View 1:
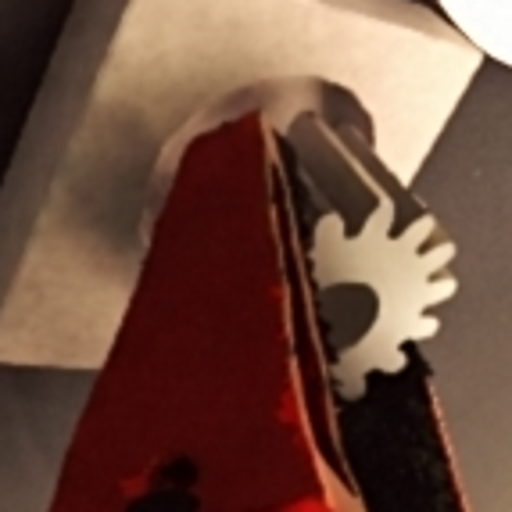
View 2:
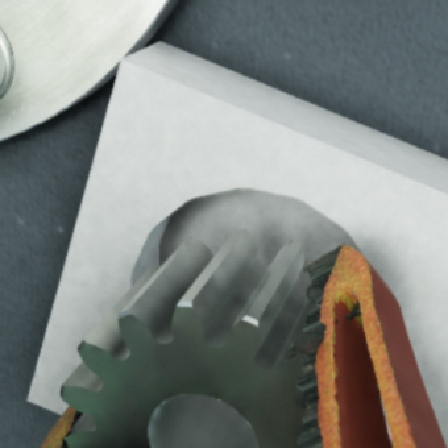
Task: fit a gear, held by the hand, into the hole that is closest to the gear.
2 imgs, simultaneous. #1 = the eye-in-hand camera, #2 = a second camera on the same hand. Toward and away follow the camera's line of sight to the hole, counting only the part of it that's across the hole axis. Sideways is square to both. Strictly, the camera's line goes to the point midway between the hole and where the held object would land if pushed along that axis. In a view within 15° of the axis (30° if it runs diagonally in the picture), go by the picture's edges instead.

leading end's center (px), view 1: (263, 220)
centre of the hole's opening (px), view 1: (265, 183)
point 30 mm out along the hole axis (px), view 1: (348, 304)
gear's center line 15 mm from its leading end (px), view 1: (300, 278)
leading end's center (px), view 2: (253, 350)
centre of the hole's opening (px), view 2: (253, 312)
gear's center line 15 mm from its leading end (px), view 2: (225, 401)
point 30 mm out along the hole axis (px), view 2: (206, 406)
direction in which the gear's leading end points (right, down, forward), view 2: [0.24, -0.41, 0.88]
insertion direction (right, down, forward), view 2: [0.19, -0.38, 0.90]
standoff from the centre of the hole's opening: 7.1 mm
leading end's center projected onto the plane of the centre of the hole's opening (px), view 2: (262, 330)
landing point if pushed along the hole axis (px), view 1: (246, 194)
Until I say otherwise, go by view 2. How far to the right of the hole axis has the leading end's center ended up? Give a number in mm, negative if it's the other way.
2.7
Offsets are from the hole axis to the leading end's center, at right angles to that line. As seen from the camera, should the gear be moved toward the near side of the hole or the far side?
near
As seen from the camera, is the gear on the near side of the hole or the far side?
far
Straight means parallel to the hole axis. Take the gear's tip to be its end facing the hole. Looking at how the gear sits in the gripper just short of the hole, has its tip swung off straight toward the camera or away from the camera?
Its tip has swung 3° toward the camera.
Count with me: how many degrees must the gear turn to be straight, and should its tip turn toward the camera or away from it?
3 degrees, away from the camera.
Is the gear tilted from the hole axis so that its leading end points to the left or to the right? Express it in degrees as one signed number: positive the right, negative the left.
2
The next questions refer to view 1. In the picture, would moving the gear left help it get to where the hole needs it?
No
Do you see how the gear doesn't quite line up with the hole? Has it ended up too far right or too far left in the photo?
It's ended up too far left.
